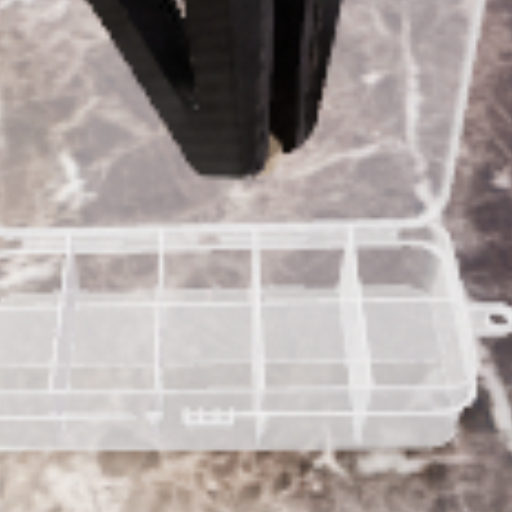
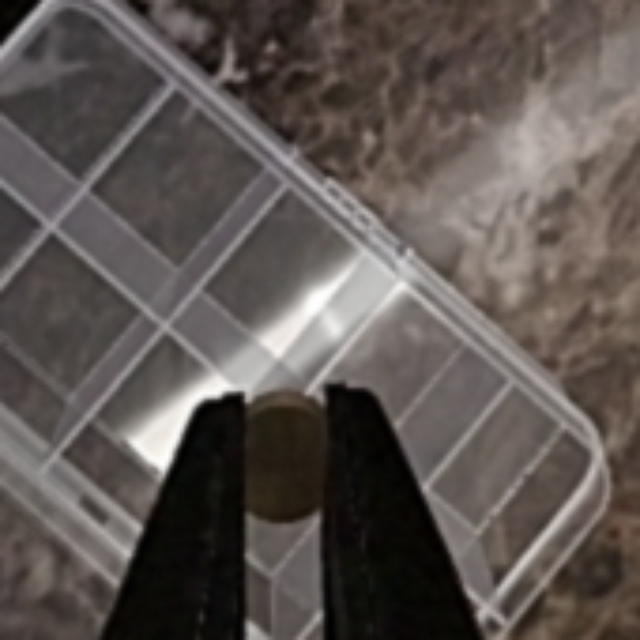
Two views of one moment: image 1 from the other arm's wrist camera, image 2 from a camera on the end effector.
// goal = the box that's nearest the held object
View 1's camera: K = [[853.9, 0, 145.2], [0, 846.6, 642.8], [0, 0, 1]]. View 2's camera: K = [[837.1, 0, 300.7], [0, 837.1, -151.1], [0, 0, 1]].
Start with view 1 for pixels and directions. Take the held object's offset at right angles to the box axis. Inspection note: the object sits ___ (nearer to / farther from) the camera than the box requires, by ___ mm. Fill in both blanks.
Nearer to, 6.9 mm
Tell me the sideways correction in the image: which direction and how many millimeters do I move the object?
Left, 6.9 mm
